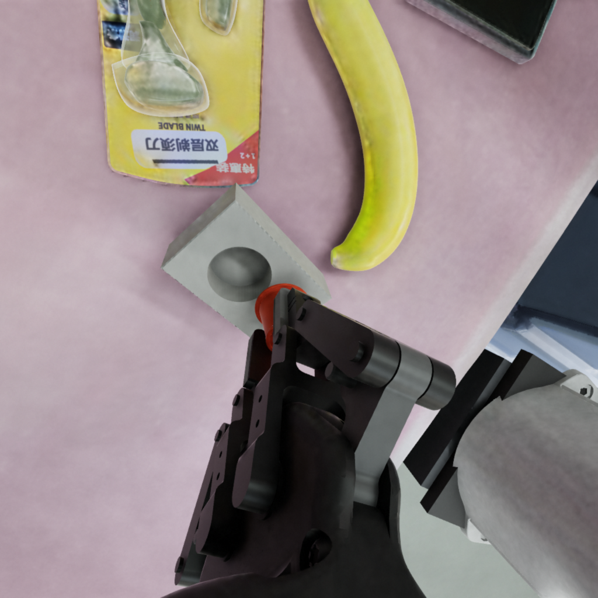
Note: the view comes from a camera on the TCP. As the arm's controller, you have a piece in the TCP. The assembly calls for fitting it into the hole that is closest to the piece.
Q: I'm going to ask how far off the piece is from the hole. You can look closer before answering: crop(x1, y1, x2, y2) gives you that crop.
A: crop(170, 180, 370, 380)
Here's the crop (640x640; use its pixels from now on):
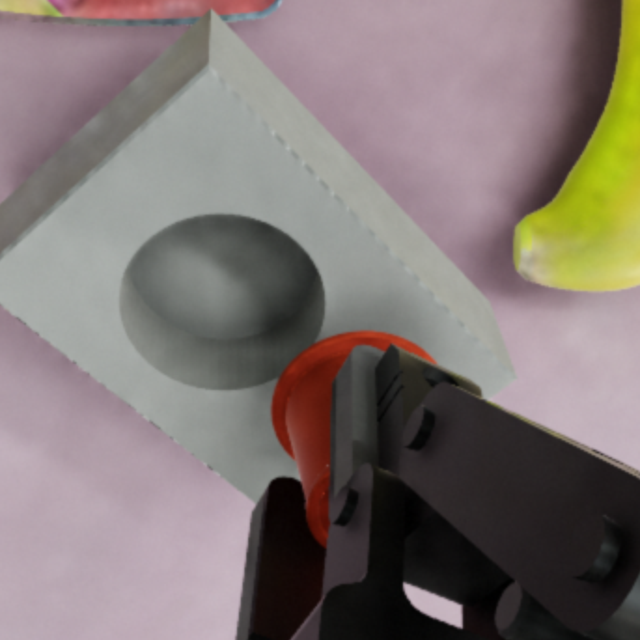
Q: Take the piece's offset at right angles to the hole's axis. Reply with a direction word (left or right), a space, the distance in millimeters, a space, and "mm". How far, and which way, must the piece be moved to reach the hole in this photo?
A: left 22.0 mm
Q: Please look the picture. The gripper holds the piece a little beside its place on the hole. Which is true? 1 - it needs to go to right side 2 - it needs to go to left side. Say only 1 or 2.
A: 2
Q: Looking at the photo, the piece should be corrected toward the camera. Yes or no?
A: Yes
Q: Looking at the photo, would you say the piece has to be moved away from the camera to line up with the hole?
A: No
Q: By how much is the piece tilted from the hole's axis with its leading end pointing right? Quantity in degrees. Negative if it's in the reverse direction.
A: +1
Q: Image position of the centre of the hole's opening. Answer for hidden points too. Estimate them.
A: (223, 306)
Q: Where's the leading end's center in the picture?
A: (360, 405)
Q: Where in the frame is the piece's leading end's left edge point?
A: (271, 412)
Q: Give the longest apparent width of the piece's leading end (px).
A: 179
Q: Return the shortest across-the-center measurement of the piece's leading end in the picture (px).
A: 145
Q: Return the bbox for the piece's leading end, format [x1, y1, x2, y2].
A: [271, 329, 449, 474]
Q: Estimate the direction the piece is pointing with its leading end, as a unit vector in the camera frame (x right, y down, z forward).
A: [-0.12, -0.55, 0.82]
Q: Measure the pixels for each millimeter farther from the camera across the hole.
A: 5.1
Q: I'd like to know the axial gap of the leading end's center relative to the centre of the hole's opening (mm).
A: 7.7
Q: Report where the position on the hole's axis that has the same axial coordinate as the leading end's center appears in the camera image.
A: (223, 329)
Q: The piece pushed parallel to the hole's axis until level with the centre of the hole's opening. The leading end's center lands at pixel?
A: (356, 380)
